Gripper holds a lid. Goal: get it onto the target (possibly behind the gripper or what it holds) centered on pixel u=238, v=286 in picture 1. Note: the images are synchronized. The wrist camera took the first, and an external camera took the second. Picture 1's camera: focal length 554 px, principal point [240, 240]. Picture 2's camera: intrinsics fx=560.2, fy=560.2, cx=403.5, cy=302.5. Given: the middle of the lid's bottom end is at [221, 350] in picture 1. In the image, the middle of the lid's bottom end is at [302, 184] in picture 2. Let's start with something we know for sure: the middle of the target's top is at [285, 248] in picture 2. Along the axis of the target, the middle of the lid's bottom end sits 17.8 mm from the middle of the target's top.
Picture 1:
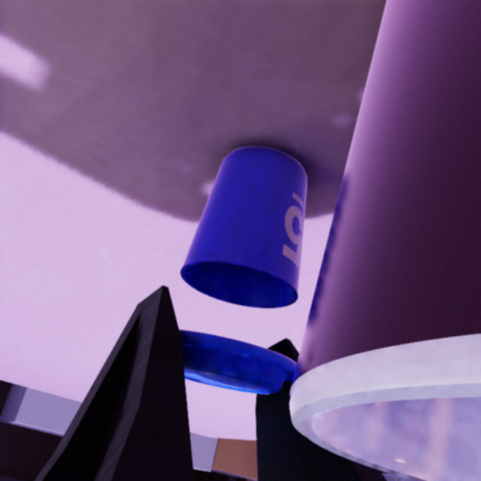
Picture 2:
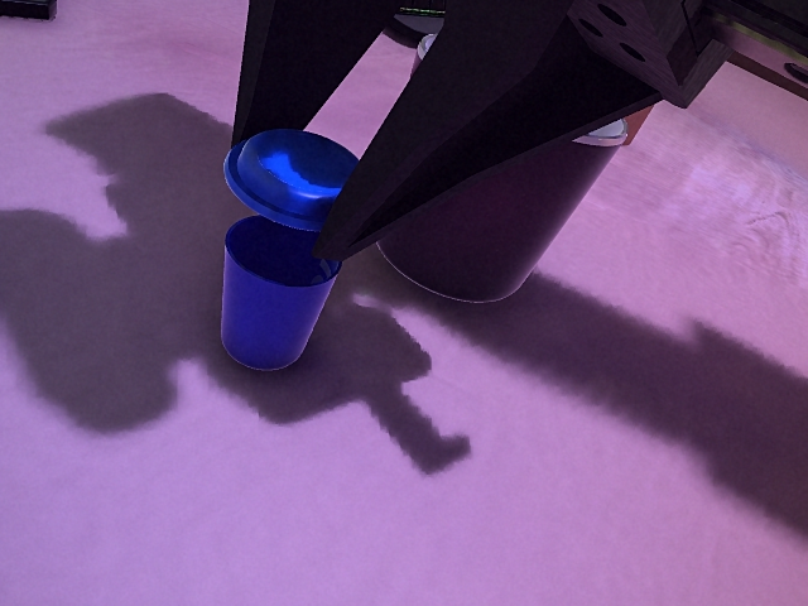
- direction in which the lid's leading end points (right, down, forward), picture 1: [0.21, -0.92, 0.35]
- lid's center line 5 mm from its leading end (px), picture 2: [306, 168]
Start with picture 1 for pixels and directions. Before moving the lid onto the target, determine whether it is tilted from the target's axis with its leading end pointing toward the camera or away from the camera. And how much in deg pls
toward, 4 degrees
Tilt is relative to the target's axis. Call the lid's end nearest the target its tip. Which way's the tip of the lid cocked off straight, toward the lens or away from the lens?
Toward
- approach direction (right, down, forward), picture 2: [-0.32, 0.73, 0.60]
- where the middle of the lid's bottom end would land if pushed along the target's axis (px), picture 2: [288, 241]
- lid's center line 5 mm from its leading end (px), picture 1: [217, 371]
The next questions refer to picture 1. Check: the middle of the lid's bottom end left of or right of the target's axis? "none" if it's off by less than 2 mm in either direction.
none
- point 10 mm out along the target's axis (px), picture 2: [293, 217]
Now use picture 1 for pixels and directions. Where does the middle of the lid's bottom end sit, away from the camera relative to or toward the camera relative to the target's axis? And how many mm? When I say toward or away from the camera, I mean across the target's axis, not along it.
toward, 3 mm
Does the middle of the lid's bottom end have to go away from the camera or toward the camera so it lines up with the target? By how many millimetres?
away, 3 mm
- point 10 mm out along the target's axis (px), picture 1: [230, 323]
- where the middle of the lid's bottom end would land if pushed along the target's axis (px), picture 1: [237, 281]
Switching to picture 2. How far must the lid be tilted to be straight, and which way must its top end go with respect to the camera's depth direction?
4 degrees, top end away from the camera
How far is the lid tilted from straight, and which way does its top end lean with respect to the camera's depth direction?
4 degrees, top end toward the camera
